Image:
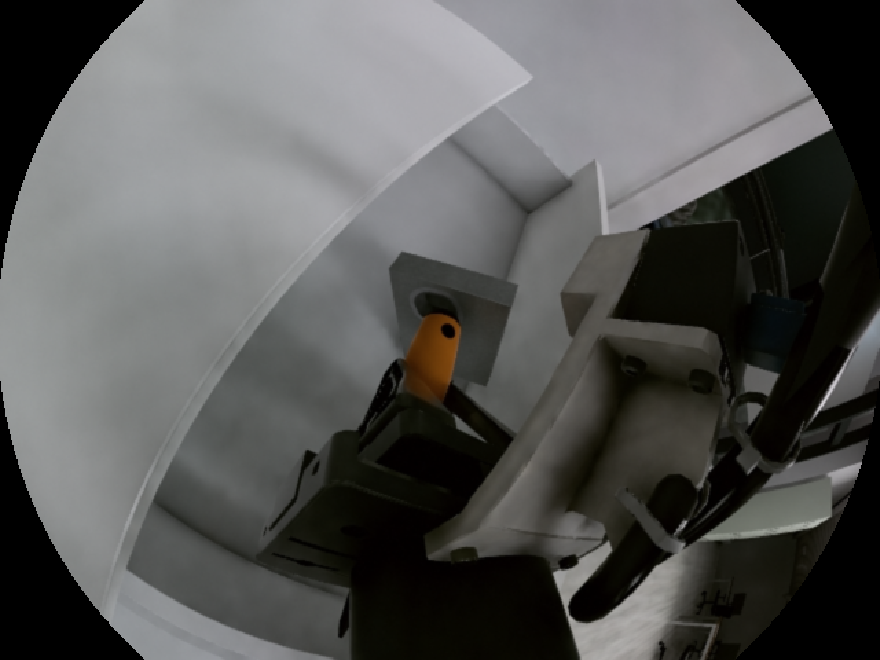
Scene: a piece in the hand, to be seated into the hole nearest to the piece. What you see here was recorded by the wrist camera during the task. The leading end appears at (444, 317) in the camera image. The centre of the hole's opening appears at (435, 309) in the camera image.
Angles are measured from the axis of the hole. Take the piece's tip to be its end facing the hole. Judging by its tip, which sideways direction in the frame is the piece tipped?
Left

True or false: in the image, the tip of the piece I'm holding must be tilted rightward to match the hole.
True

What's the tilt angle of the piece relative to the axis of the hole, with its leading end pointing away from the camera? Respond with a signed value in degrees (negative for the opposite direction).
2

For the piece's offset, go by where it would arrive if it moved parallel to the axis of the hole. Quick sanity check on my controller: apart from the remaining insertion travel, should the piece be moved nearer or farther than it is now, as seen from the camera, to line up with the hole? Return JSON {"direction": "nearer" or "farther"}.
{"direction": "farther"}

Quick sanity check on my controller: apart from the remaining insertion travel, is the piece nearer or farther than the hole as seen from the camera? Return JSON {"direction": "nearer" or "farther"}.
{"direction": "nearer"}

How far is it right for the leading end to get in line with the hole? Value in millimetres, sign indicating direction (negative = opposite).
-7.0

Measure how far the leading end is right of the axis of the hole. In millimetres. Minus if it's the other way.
7.0

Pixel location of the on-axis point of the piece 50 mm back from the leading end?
(419, 394)

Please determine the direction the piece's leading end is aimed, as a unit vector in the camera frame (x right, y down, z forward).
[0.26, -0.79, 0.56]

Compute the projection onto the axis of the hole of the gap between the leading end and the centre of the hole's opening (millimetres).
5.6 mm

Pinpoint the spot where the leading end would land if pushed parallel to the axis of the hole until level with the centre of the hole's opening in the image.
(447, 310)

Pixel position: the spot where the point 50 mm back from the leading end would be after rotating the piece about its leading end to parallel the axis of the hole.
(407, 390)
